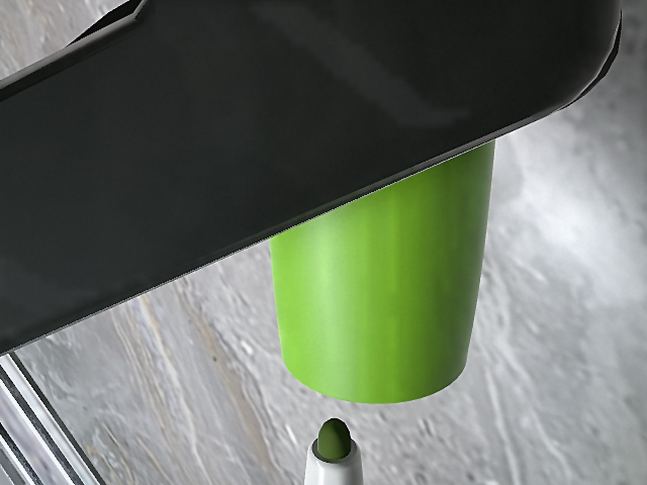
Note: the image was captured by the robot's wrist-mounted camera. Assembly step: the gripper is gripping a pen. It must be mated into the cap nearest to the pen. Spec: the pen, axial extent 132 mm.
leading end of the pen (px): [334, 420]
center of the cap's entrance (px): [373, 350]
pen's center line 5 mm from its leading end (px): [334, 471]
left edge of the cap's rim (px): [292, 349]
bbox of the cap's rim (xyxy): [293, 311, 455, 397]
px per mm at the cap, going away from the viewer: 9.0
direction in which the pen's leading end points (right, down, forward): [0.00, -0.90, -0.44]
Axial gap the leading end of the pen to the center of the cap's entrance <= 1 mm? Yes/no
no
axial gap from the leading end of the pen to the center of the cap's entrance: 11.4 mm
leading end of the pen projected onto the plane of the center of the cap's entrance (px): [334, 285]
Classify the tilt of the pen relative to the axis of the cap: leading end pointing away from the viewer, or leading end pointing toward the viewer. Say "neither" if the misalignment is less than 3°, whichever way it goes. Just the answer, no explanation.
neither
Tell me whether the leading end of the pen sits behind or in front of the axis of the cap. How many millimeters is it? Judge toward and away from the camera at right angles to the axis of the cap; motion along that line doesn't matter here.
8.5 mm behind
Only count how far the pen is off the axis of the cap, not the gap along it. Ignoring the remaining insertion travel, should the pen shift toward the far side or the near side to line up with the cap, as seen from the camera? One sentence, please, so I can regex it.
It should shift toward the near side.
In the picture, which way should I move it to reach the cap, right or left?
right
